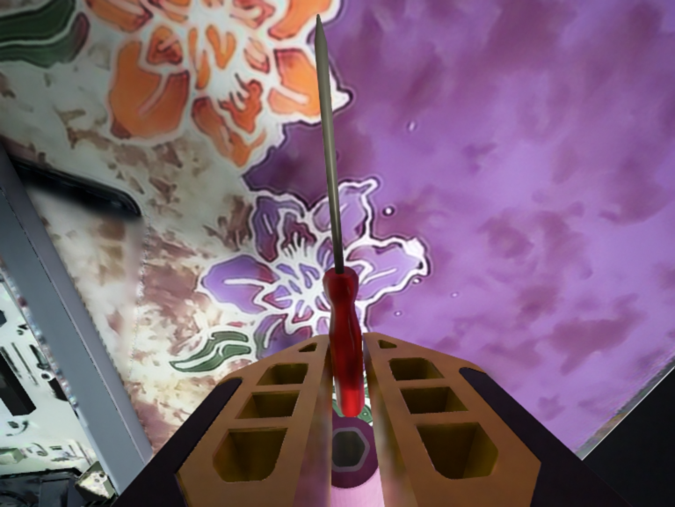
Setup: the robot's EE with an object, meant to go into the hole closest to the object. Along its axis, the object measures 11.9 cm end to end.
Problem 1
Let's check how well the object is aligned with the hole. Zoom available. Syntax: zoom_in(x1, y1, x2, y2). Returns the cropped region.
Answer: zoom_in(240, 260, 470, 490)
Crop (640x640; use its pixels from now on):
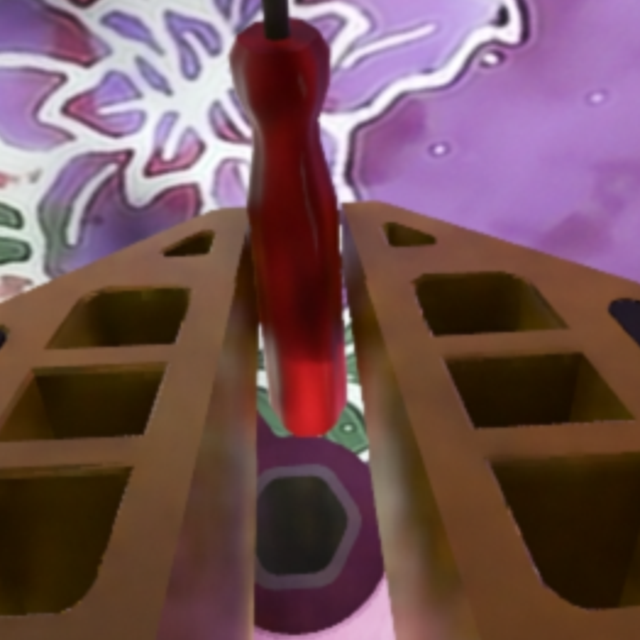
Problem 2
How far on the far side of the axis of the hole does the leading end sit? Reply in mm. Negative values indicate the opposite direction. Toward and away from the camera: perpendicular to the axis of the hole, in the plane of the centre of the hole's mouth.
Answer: 1
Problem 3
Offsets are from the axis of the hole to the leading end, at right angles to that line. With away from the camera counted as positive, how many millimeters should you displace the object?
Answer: -1 mm
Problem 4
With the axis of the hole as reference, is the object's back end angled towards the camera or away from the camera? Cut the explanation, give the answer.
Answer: towards
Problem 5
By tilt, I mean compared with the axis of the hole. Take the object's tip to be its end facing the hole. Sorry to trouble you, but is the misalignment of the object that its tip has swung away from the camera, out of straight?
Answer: Yes
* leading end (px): [309, 413]
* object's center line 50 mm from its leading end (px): [282, 98]
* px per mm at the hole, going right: 7.0
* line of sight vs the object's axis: 37°
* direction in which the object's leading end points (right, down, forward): [0.08, 0.93, 0.36]
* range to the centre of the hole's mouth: 12.9 cm
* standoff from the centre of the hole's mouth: 18 mm
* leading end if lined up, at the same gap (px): [284, 426]
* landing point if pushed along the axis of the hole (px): [319, 509]
